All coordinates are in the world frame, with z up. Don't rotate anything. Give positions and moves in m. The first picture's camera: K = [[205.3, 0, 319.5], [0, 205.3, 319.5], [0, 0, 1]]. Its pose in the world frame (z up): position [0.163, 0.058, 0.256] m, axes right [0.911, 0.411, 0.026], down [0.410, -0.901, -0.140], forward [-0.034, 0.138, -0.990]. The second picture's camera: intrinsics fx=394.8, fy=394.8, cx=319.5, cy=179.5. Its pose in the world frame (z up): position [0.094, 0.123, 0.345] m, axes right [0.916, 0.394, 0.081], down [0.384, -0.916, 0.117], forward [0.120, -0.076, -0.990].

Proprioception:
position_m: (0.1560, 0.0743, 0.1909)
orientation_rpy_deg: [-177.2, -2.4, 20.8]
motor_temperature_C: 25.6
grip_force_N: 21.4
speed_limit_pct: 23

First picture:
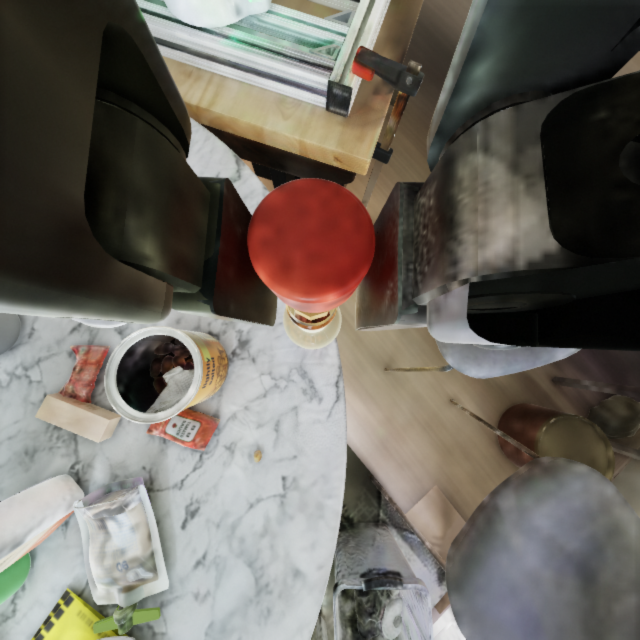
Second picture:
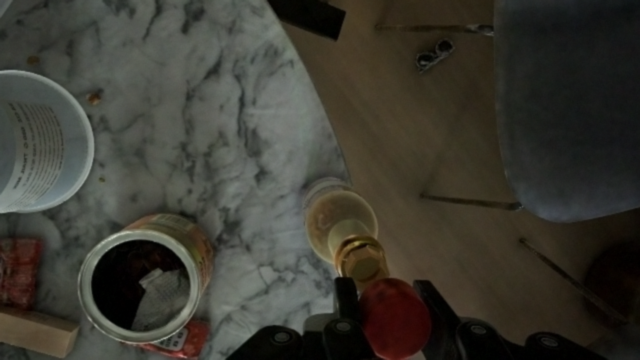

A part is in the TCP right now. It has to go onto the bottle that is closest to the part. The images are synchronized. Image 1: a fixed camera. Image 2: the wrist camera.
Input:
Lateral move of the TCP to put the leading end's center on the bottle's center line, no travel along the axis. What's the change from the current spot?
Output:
(-0.0013, 0.0012, 0.0000)
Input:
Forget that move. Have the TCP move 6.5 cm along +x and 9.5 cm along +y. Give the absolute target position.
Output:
(0.2210, 0.1693, 0.1909)
